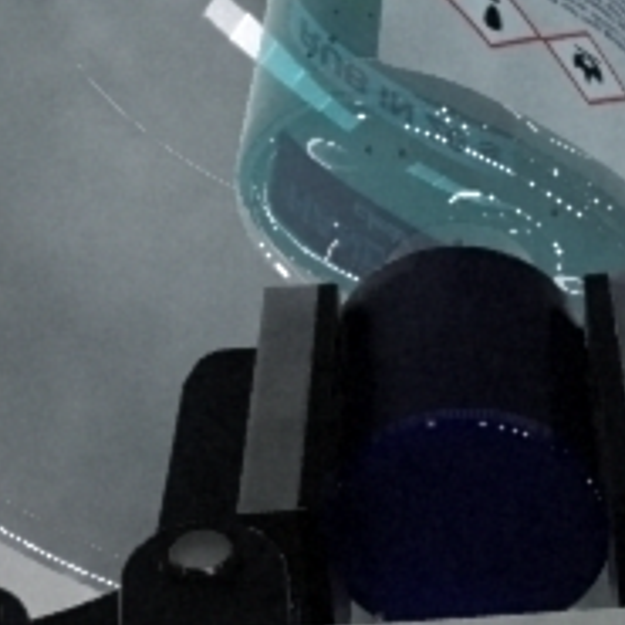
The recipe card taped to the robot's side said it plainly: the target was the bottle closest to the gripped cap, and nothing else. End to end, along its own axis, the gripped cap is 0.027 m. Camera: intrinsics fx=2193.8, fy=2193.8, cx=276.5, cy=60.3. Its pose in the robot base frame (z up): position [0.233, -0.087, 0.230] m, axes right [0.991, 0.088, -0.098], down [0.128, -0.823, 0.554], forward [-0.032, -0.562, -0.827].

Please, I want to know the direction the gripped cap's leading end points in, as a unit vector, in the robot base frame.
[-0.04, -0.11, -0.99]
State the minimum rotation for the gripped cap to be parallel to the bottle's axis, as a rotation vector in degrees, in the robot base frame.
[6, -2, 0]
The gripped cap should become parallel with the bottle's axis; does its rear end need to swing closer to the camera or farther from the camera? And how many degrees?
6° farther
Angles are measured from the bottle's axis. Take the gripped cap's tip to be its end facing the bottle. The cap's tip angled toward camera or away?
away
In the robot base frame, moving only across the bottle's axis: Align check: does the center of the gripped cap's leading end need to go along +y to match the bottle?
no
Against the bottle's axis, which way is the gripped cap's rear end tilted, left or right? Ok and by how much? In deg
3° right
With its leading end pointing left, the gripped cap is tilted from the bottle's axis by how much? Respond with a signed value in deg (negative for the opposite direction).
3
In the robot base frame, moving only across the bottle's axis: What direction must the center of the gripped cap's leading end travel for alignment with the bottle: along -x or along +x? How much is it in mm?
0.4 mm +x
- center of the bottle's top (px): [463, 284]
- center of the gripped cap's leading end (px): [457, 351]
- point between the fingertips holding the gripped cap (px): [460, 375]
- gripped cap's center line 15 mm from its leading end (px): [462, 451]
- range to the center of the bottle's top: 21.8 cm
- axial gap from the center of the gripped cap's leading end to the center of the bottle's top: 11.9 mm
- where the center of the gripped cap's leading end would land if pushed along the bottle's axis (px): [460, 270]
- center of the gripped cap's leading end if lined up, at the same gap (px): [459, 365]
